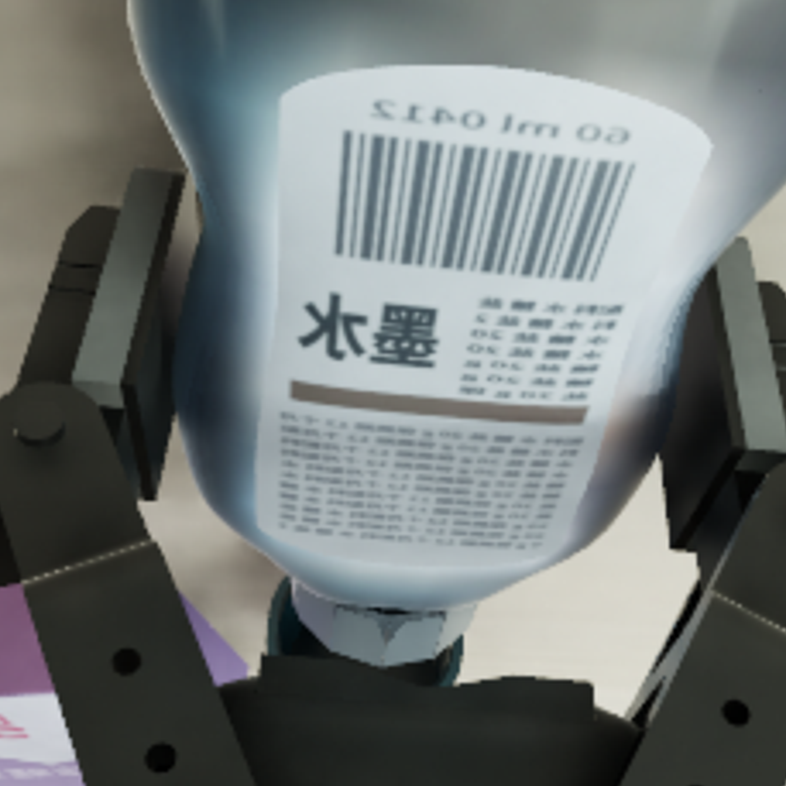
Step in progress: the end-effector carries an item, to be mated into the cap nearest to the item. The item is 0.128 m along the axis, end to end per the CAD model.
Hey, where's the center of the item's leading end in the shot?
(385, 577)
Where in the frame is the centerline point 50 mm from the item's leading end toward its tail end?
(419, 400)
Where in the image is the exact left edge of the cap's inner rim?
(279, 619)
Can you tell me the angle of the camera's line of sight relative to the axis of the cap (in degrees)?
28.2 deg
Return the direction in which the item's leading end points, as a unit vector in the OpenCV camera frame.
[-0.12, 0.54, 0.83]
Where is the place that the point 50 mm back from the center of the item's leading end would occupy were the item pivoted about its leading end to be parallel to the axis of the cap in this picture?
(412, 394)
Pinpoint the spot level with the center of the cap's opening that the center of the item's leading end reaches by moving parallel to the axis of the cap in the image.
(375, 639)
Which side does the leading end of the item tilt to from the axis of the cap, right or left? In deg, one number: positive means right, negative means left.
-1.1
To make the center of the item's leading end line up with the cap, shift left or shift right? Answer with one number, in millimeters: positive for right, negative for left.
-2.2
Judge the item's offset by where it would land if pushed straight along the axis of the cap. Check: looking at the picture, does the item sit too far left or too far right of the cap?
Too far right
